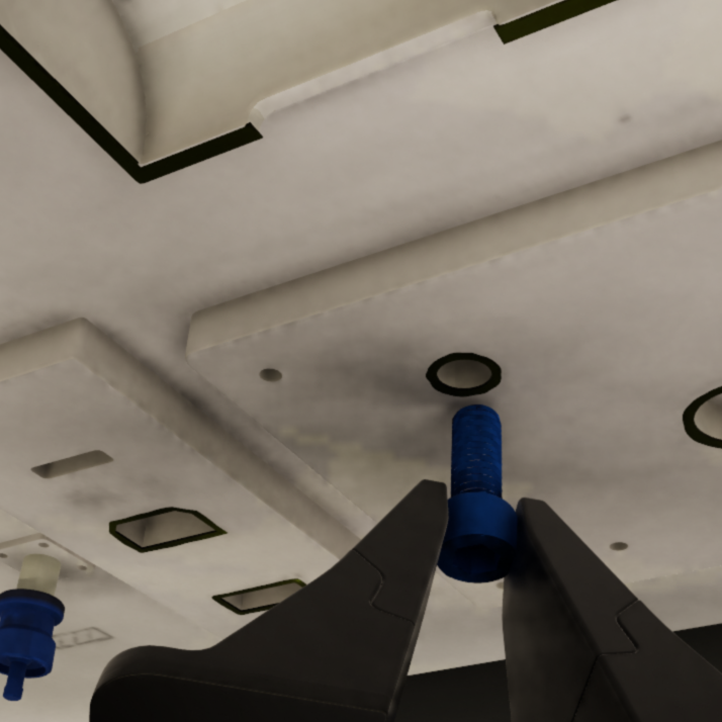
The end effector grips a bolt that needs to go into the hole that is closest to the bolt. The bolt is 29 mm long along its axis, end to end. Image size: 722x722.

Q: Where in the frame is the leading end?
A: [476, 421]
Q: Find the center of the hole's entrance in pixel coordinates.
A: [464, 375]
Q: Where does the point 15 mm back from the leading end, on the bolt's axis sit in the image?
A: [476, 490]
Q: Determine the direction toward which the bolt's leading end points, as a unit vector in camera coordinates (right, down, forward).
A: [0.02, -0.73, 0.68]
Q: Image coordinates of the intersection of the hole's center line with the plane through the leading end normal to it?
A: [463, 393]
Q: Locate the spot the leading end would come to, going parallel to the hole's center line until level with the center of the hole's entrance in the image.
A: [476, 403]
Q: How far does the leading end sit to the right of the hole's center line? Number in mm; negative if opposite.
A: 2.2
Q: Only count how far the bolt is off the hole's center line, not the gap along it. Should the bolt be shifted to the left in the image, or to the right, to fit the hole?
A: It should be shifted to the left.
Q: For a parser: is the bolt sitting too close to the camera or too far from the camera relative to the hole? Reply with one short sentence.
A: It is too far from the camera.
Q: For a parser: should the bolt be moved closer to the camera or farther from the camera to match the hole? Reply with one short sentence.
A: It should be moved closer to the camera.
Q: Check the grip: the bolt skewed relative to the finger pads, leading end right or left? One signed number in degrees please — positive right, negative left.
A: -4
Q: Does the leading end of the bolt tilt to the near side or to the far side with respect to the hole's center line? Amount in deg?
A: 11 deg to the far side
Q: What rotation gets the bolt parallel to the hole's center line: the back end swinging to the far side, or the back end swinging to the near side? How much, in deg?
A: 11 deg to the far side
